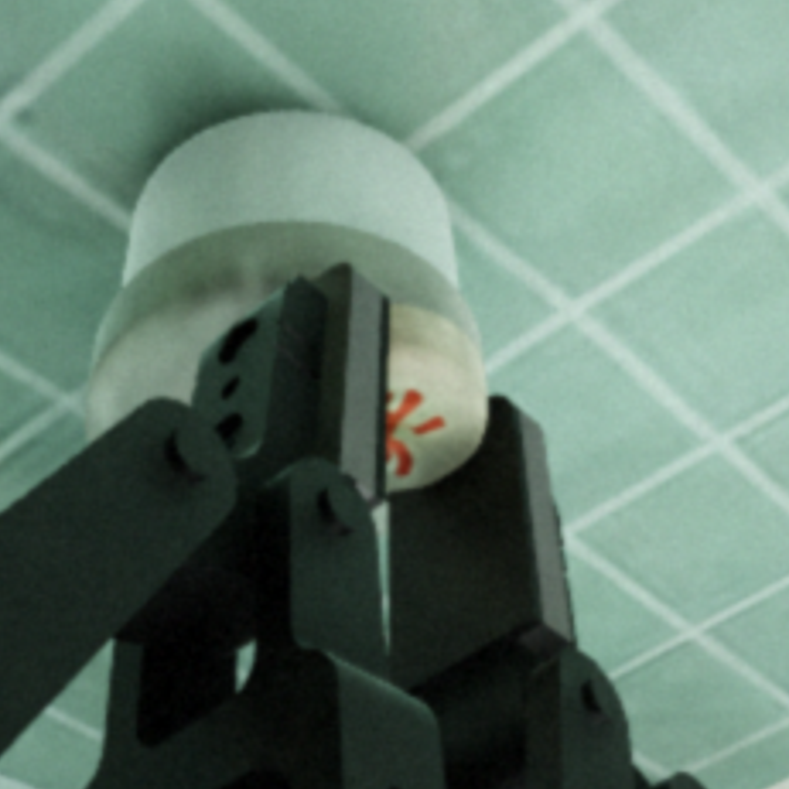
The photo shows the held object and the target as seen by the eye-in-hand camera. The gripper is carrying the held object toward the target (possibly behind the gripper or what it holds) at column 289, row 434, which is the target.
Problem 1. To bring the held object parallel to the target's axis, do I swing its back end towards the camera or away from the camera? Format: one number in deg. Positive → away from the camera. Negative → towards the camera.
3

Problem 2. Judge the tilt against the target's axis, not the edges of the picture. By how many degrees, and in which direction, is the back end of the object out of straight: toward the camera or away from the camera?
3°, toward the camera

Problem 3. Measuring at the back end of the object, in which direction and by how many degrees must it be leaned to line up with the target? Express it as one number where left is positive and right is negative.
-4°

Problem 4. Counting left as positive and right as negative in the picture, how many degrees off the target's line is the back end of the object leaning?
4°
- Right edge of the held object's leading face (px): (483, 373)
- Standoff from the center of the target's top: 1.7 mm
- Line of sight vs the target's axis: 48°
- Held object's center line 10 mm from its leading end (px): (388, 426)
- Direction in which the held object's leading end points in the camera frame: [-0.01, -0.54, 0.84]

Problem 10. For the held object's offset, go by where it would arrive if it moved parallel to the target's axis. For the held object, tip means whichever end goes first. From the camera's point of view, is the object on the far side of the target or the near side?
The near side

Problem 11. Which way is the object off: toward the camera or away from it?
Toward the camera, 13.2 mm.
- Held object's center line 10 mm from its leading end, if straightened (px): (393, 429)

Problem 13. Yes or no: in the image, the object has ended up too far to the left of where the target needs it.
No

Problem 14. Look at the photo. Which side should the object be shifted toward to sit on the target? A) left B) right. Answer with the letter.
A
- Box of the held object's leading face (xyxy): [295, 298, 483, 440]
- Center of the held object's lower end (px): (389, 372)
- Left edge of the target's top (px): (87, 441)
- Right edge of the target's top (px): (487, 427)
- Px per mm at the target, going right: 7.3
